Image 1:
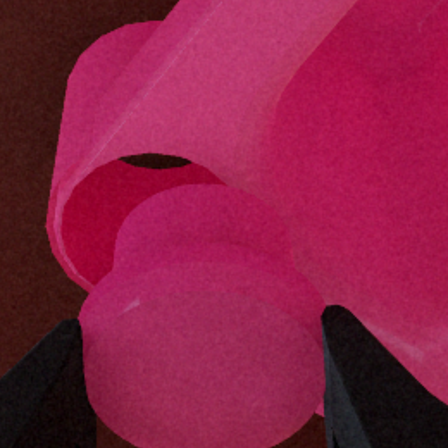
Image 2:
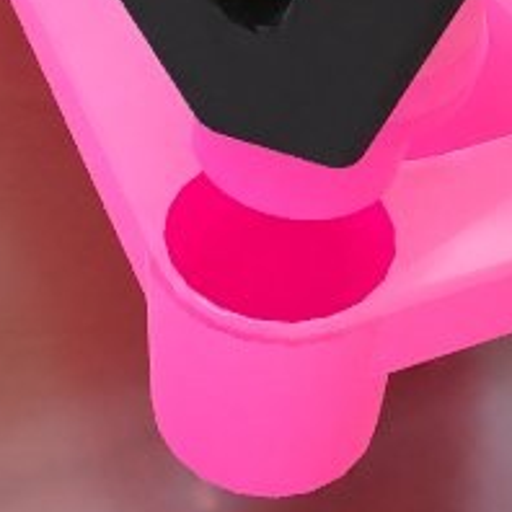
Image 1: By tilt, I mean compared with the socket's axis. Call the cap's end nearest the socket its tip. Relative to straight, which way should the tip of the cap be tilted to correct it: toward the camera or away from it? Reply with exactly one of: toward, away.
away
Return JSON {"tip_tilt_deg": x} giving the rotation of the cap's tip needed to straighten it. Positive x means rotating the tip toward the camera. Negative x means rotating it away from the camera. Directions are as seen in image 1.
{"tip_tilt_deg": -6}
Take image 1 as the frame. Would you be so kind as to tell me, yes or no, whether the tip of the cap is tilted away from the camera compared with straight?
No
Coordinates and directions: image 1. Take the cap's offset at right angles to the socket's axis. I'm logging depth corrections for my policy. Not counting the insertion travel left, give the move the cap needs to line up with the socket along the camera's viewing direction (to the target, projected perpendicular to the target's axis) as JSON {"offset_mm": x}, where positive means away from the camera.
{"offset_mm": 2}
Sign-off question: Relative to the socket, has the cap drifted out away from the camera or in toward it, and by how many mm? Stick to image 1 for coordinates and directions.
In toward the camera, 2 mm
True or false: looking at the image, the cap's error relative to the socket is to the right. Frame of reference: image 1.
True
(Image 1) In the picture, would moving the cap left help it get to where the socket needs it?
Yes
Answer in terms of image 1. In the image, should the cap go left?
Yes
